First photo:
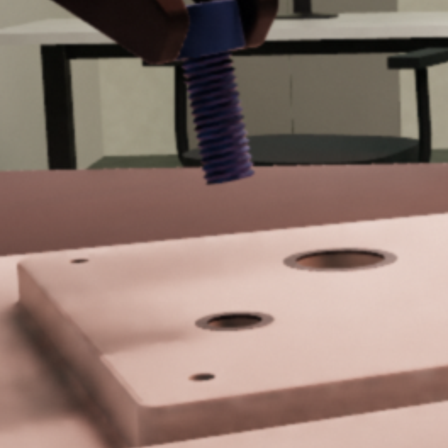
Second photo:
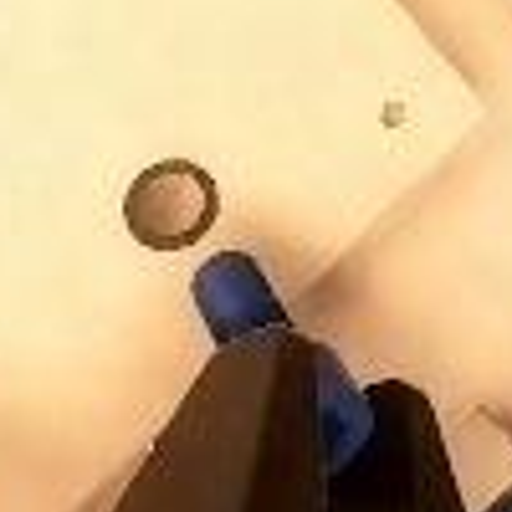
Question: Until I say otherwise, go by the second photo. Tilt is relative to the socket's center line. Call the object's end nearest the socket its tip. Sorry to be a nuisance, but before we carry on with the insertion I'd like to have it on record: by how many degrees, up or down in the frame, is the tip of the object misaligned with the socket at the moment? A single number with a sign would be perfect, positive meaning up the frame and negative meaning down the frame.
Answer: +9°
